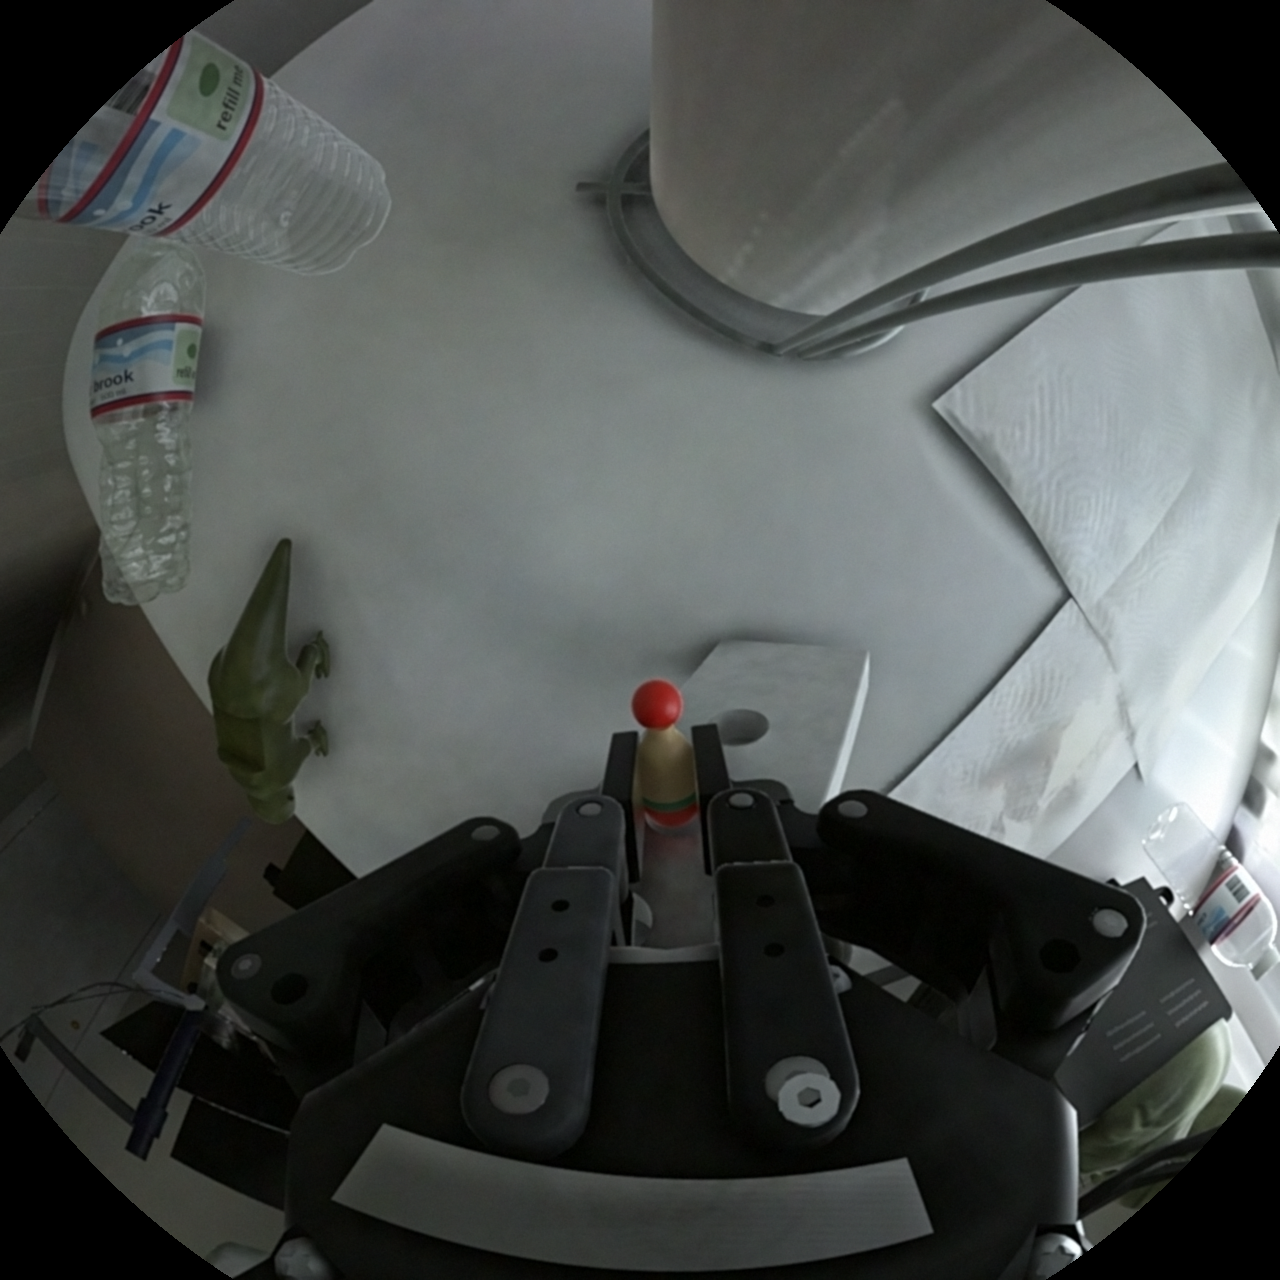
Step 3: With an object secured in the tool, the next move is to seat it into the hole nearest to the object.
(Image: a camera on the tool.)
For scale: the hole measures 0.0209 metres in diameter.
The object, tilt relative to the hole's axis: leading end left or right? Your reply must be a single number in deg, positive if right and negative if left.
0

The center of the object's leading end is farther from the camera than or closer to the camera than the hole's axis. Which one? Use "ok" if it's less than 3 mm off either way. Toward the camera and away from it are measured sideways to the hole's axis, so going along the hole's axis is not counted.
ok

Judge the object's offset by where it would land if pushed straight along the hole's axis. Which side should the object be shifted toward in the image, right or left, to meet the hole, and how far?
Right, 3 mm

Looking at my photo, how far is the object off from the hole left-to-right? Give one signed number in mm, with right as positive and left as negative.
-3 mm

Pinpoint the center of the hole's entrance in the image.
(684, 808)

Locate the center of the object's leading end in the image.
(673, 812)

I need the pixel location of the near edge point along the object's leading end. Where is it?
(676, 829)

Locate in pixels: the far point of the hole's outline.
(679, 784)

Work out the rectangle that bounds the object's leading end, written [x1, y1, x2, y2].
[649, 796, 698, 830]

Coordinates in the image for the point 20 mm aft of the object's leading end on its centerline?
(664, 753)

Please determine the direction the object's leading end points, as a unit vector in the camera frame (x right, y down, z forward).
[0.15, 0.90, 0.41]

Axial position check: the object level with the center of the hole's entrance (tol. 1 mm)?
yes

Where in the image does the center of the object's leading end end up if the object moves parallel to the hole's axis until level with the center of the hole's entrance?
(674, 814)

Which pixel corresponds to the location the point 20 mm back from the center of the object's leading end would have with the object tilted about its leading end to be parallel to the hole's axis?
(663, 752)
